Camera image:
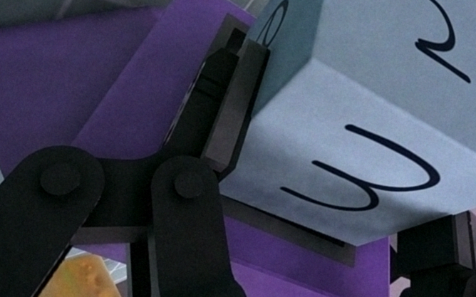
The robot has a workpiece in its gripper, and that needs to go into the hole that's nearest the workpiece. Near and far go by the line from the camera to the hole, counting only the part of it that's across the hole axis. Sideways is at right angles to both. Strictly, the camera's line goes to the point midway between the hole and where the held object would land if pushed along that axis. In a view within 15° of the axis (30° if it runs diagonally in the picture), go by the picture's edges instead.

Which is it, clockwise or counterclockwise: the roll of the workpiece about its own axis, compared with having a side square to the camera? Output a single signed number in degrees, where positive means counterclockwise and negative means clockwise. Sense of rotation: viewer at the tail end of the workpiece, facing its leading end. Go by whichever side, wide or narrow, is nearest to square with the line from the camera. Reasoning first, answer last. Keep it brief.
Across its leading end, its midline runs from (222, 94) to (363, 163)
Square to the camera, that would run from (246, 67) to (350, 197)
So it's rolled about 32° counterclockwise
Answer: 32

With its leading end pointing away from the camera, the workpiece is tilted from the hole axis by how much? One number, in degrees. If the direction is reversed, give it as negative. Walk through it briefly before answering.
Leading end at (298, 132)
50 mm back along its center line: (384, 62)
If it were straight, that would be at (389, 58)
The difference has a component of 5.8 px toward the camera
At about 1.59 px/mm, that's 5.8 / 1.59 = 3.6 mm
Its tail end leans asin(3.6 / 50) = 4° that way, so its leading end points away from the camera
Answer: 4

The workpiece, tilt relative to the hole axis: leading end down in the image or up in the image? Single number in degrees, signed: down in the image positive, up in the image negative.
0

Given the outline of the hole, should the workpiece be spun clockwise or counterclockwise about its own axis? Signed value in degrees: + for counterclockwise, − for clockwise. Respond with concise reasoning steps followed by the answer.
Across its leading end, its midline runs from (222, 94) to (363, 163)
Matched to the hole, that would run from (223, 93) to (363, 165)
So it's rolled about 1° counterclockwise
Answer: -1

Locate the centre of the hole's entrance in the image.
(284, 128)

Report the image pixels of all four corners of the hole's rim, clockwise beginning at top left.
(234, 26), (355, 102), (344, 248), (167, 171)

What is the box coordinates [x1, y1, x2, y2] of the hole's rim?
[167, 26, 355, 248]

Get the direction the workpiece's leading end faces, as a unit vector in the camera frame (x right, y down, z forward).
[-0.55, 0.46, 0.70]

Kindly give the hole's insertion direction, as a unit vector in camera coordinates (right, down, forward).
[-0.59, 0.49, 0.64]

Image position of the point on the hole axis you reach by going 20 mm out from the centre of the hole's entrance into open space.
(314, 103)

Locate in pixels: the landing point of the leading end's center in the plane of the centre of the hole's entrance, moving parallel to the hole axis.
(293, 136)
